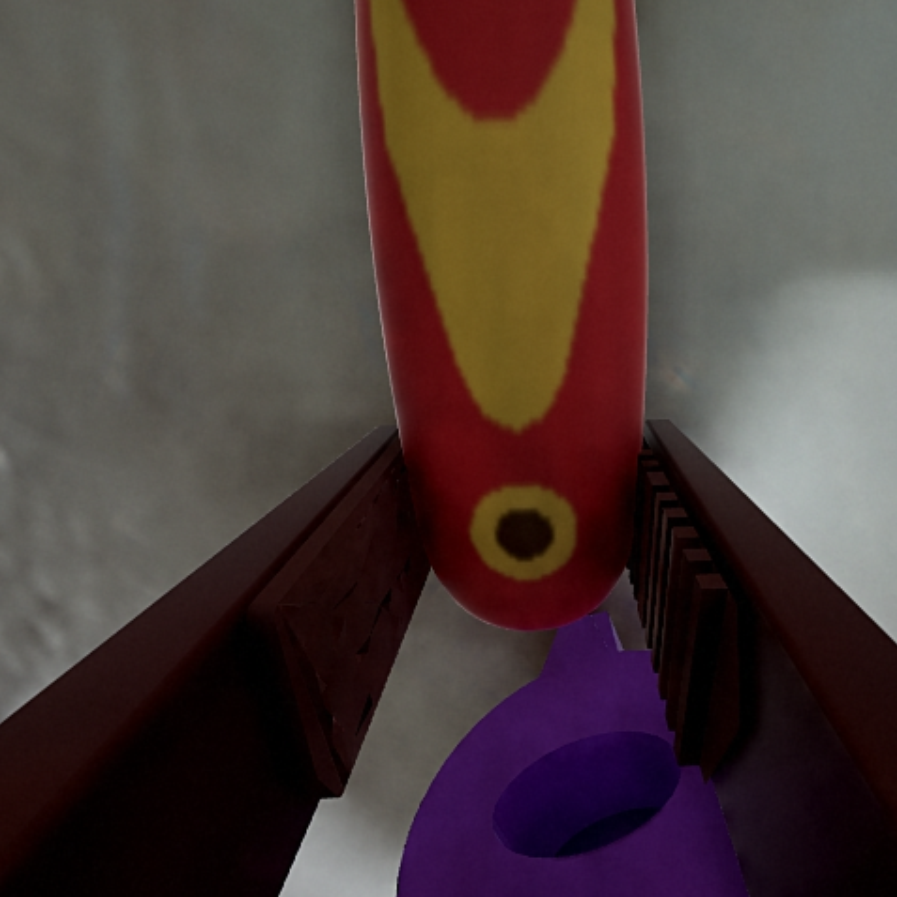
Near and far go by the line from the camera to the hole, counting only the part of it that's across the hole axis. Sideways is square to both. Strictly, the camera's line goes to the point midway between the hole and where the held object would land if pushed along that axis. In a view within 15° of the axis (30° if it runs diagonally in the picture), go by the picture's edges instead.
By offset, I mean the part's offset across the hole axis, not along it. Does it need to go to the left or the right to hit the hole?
left
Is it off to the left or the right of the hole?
right
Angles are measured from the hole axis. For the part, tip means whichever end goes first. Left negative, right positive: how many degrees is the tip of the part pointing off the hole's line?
-19°
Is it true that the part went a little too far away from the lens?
Yes
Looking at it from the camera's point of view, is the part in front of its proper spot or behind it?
behind
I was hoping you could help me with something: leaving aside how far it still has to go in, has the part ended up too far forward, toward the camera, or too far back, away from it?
back
